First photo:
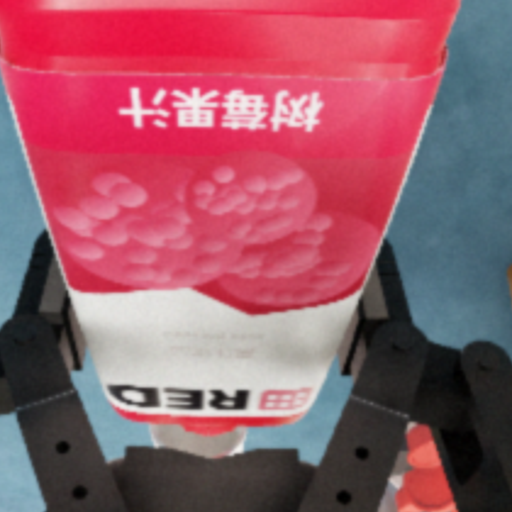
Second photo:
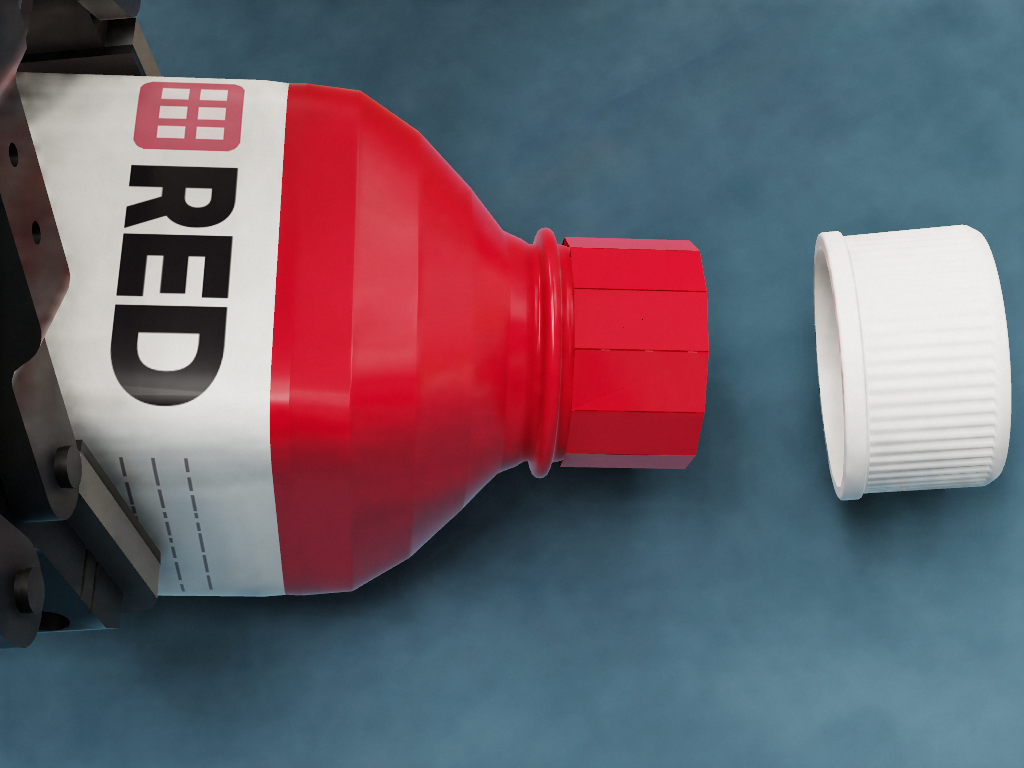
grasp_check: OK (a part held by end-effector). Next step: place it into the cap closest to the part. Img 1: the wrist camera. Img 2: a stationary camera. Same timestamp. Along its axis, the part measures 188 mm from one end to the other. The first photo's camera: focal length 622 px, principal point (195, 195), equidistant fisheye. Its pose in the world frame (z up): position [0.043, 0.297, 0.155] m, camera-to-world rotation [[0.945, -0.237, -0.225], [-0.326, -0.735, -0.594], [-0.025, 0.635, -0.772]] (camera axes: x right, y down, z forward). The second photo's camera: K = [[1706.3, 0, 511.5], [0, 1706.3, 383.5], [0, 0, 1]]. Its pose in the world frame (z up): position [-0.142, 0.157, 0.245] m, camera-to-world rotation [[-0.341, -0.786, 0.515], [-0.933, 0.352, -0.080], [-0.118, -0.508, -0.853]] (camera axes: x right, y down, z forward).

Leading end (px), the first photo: (209, 393)
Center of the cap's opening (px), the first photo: (198, 420)
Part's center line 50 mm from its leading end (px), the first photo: (211, 332)
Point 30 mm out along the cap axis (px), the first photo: (198, 378)
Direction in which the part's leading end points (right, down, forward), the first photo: [0.01, 0.64, 0.77]
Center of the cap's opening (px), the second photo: (828, 367)
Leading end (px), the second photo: (687, 354)
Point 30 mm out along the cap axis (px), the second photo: (621, 383)
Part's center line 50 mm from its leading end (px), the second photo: (344, 347)
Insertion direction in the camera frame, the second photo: [0.99, -0.08, -0.09]
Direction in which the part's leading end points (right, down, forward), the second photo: [1.00, 0.02, 0.07]
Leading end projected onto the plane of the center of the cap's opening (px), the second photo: (825, 343)
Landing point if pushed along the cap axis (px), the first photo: (208, 420)
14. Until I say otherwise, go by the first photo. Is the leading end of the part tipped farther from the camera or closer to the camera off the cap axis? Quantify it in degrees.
Farther, 11°
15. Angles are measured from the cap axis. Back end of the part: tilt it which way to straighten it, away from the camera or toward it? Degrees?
Away from the camera, 11°
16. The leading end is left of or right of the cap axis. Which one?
Right
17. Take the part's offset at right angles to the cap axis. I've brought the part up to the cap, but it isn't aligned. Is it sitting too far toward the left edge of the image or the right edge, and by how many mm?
The right edge, 4 mm
